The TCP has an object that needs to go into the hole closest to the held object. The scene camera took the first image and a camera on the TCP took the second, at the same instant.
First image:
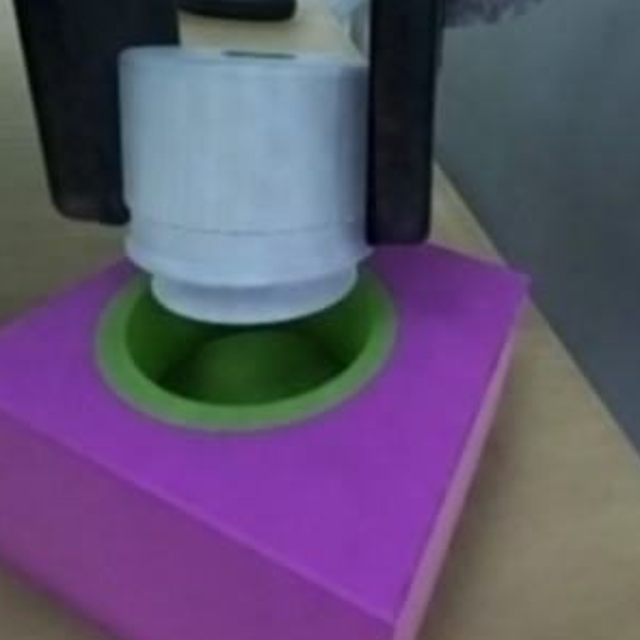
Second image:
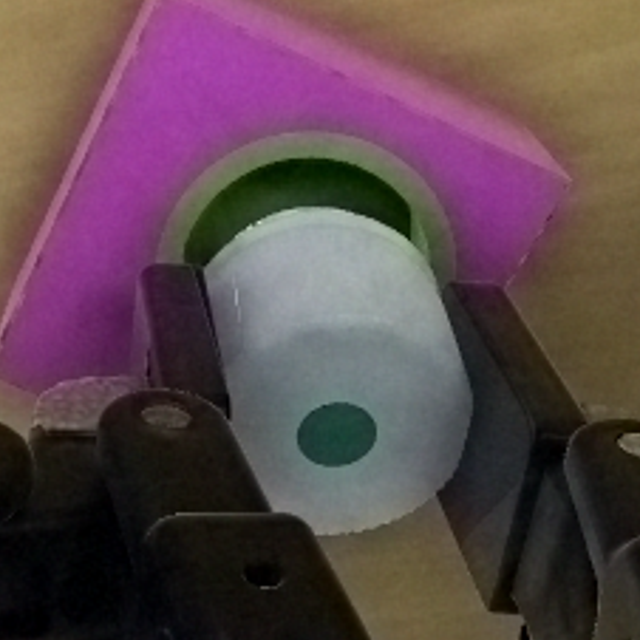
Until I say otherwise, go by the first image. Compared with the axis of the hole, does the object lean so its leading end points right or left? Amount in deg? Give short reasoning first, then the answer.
Leading end at [259, 275]
20 mm back along its center line: [259, 126]
If it were straight, that would be at [262, 135]
The difference has a component of 3.2 px left
At about 8.67 px/mm, that's 3.2 / 8.67 = 0.4 mm
Its back end leans asin(0.4 / 20) = 1° that way, so its leading end points right
=> 1 degree right

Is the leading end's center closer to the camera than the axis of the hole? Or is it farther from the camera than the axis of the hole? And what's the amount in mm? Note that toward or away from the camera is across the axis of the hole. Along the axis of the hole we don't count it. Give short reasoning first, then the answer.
The first image: leading end at [259, 275], hole at [257, 312]
The second image: leading end at [306, 297], hole at [303, 277]
Let g be the gap along the axis, d the offset away from the first image's camera, and s the offset to the right in the first image
s ≈ 0.2 mm
In the first image it looks 4.8 mm out along the axis: 0.77 g + 0.64 d = 4.8
In the second image it looks 2.5 mm out along the axis: 0.35 g + 0.94 d - 0.04 s = 2.5
Solving: g = 5.8 mm, d = 0.5 mm
=> 0.5 mm farther

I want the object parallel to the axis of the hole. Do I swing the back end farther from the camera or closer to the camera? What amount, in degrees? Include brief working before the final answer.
If it were straight, the object would be seen about 54° from end-on
It's seen about 65° from end-on
Its back end leans 65 - 54 = 11° farther from the camera, so its leading end points closer to the camera
=> 11 degrees closer

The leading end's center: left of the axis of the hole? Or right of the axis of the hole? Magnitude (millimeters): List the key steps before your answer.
Leading end at [259, 275], hole at [257, 312]
Gap along the axis ≈ 5.7 mm
Pushed straight in, it lands at [258, 309]
Its miss has a component of 1.5 px right
Scale that way ≈ 7.7 px/mm
Offset = 1.5 / 7.7 = 0.2 mm
=> 0.2 mm right
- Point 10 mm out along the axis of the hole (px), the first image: [258, 250]
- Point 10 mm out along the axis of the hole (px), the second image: [309, 305]
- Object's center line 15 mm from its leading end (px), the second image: [321, 364]
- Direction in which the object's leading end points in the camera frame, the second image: [0.04, -0.57, 0.82]
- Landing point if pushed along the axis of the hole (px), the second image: [303, 282]

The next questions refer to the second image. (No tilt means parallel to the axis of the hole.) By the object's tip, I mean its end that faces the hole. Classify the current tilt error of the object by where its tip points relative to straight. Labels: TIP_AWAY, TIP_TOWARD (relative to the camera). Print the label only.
TIP_TOWARD

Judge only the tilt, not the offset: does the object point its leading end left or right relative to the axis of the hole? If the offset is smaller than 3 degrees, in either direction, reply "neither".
neither
